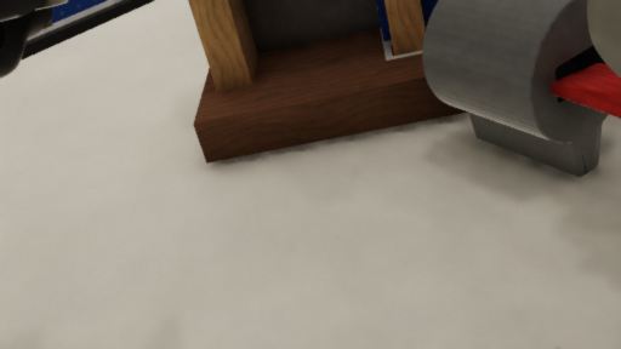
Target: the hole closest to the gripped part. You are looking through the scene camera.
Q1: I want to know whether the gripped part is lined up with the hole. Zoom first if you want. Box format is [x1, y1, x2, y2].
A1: [461, 10, 621, 170]
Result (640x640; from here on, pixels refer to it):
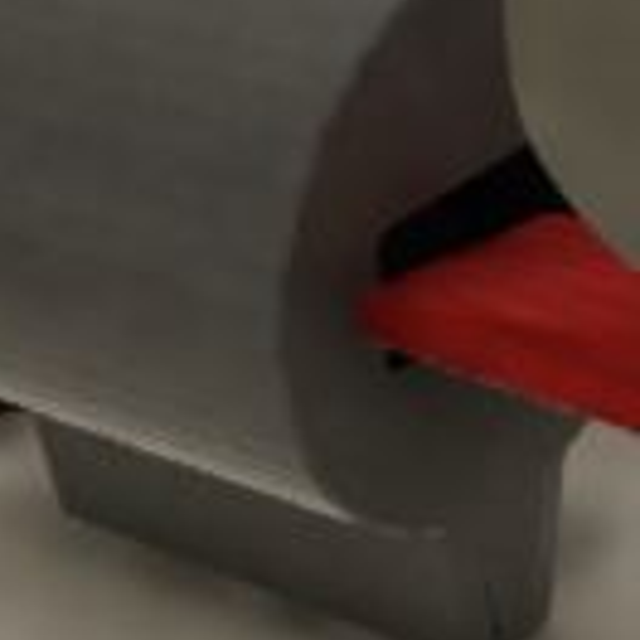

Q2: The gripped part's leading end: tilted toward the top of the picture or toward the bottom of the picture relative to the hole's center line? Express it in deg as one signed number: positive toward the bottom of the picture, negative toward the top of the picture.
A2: 1

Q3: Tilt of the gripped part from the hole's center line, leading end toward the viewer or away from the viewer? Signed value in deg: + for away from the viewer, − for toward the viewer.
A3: 1

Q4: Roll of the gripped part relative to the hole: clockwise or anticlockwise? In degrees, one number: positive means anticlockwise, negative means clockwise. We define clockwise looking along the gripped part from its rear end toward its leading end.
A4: -8

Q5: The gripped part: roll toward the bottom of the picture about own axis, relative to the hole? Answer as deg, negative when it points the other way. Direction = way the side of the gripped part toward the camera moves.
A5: -8

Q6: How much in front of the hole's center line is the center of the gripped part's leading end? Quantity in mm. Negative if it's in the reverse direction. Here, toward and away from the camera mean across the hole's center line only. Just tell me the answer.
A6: 5.6

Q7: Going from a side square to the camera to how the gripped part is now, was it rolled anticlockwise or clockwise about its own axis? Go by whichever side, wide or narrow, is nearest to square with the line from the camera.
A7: Anticlockwise
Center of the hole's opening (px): [494, 237]
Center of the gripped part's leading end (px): [452, 274]
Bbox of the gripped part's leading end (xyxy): [355, 211, 545, 339]
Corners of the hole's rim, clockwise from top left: [376, 235], [599, 99], [604, 239], [387, 377]
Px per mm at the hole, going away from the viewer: 6.0
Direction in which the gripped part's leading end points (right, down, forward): [-0.56, -0.29, 0.78]
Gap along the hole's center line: 0.6 mm
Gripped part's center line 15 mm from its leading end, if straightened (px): [582, 309]
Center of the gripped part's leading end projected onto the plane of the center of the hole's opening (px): [447, 273]
